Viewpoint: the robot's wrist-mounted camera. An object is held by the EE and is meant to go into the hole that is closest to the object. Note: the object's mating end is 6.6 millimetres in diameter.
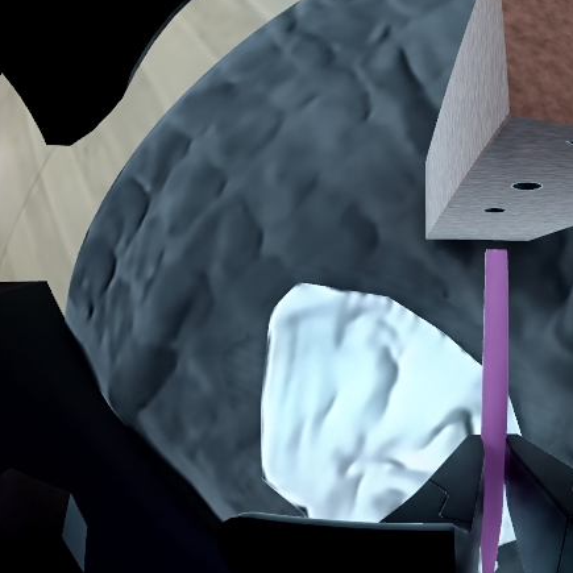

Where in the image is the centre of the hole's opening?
[526, 186]
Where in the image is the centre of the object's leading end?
[496, 249]
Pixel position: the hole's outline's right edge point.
[541, 186]
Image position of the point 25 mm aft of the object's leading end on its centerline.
[495, 348]
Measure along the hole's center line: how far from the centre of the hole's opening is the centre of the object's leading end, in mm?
17 mm
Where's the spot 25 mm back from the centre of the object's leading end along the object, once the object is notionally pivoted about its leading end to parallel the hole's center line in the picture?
[496, 350]
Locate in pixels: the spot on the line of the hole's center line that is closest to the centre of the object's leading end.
[528, 250]
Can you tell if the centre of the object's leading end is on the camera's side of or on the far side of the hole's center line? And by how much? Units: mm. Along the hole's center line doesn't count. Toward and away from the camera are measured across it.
2 mm to the camera's side
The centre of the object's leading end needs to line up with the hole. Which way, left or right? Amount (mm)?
8 mm right
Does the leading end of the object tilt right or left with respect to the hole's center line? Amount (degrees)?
0.9 deg right
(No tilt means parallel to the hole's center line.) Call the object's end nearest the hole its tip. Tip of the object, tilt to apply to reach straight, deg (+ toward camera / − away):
-6.0°
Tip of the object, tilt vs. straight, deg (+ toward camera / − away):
6.0°
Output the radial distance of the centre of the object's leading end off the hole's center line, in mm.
8
